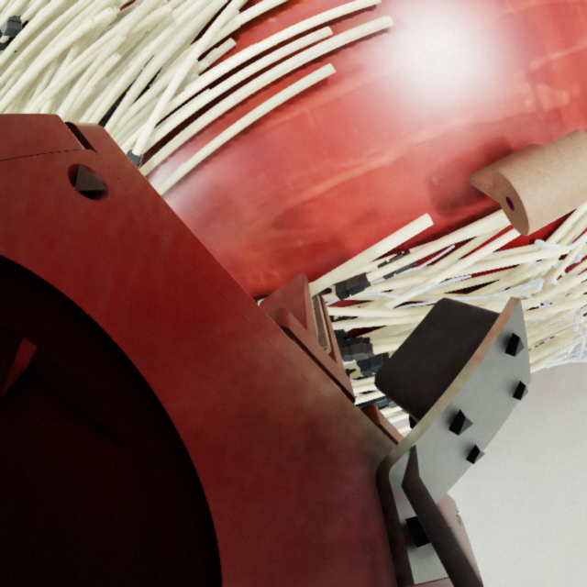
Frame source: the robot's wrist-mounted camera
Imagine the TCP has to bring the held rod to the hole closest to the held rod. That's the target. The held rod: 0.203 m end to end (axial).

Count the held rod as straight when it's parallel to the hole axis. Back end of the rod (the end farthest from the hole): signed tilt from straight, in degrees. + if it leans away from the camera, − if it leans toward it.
-6°
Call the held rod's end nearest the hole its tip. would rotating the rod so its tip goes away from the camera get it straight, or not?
no
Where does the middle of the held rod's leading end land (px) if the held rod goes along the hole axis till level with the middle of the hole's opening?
(501, 181)
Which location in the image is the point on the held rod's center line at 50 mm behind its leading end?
(326, 280)
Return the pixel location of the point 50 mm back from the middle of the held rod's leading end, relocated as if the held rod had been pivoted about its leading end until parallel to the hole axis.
(326, 273)
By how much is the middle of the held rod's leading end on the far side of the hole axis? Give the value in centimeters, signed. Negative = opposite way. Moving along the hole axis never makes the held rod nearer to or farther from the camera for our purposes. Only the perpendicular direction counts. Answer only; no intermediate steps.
-0.39
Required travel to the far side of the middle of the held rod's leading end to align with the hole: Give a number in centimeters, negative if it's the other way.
0.39
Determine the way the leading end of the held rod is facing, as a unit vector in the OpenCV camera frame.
[0.80, -0.48, -0.36]
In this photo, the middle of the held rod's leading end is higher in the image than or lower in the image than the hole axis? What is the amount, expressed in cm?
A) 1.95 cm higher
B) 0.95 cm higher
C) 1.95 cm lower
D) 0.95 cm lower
B
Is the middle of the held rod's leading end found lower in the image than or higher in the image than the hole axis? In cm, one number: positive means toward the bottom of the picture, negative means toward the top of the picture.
-0.95
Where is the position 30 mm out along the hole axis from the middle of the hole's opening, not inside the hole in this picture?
(450, 234)
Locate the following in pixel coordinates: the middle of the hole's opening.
(510, 203)
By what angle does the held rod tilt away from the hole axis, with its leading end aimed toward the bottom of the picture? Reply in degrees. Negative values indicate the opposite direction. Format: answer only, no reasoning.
-4
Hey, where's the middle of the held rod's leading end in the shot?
(429, 218)
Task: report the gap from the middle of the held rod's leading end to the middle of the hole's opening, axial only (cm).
3.51 cm
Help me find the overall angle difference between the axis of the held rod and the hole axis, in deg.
7°
